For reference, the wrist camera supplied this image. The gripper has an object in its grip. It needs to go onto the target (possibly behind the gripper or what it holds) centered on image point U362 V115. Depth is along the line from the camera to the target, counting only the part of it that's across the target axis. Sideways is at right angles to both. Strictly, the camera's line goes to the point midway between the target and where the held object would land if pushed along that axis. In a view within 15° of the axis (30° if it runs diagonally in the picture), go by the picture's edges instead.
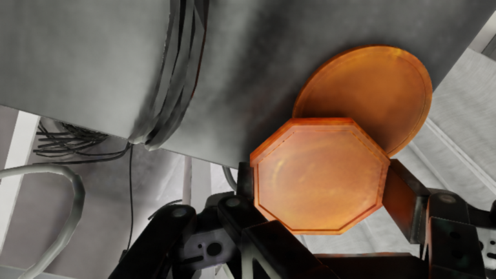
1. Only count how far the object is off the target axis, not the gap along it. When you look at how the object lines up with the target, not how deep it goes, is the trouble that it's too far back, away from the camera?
Yes
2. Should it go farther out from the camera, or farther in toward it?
Farther in toward the camera, 10.5 mm.
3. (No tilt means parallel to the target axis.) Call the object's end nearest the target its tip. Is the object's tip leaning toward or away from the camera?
It's leaning away from the camera.
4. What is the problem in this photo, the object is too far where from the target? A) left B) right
A
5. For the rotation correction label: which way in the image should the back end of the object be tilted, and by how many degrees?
Right, 4°
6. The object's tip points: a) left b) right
b
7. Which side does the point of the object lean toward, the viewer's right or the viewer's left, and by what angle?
The viewer's right, 4°
